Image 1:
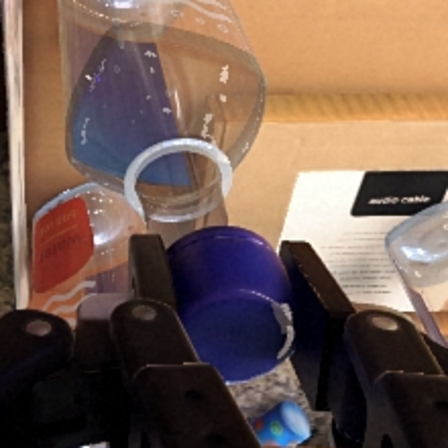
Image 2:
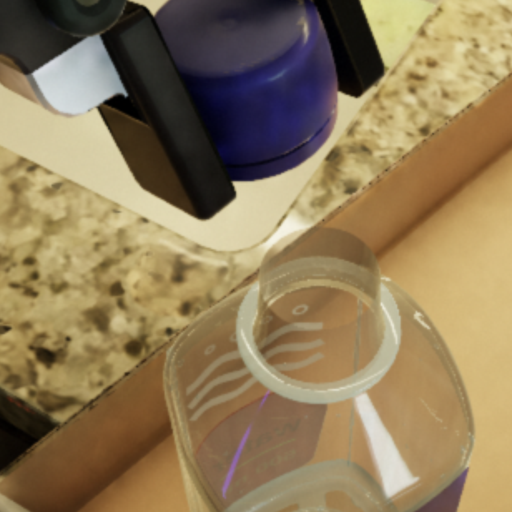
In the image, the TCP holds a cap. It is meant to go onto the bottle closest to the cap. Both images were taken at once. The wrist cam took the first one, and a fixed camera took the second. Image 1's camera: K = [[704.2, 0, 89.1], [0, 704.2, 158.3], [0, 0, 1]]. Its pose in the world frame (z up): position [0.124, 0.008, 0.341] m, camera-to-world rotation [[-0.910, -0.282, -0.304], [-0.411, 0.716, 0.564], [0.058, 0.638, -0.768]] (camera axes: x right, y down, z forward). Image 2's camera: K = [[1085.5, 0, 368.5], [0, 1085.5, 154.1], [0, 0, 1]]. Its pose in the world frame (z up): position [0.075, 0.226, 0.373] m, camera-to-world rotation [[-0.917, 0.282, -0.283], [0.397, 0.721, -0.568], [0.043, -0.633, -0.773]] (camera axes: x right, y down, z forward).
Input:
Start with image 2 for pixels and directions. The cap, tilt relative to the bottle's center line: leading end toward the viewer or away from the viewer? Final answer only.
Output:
toward

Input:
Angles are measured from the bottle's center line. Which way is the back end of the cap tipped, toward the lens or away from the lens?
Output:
Away from the lens

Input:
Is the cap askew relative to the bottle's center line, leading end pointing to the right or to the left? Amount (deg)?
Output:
8° right

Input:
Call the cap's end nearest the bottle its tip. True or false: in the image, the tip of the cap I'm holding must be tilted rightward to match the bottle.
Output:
False

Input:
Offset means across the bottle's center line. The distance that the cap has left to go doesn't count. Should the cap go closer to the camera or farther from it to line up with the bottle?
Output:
Closer

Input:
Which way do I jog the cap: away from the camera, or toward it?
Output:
toward
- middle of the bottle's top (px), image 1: (188, 226)
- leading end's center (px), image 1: (216, 273)
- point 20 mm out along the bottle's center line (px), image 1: (200, 280)
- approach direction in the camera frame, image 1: [-0.06, -0.64, 0.77]
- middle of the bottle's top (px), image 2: (320, 276)
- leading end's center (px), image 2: (253, 119)
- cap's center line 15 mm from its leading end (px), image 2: (236, 54)
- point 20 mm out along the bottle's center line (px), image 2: (321, 213)
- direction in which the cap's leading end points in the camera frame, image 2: [0.10, 0.67, 0.73]
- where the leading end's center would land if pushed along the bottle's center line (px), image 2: (260, 227)
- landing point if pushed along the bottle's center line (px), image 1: (193, 183)
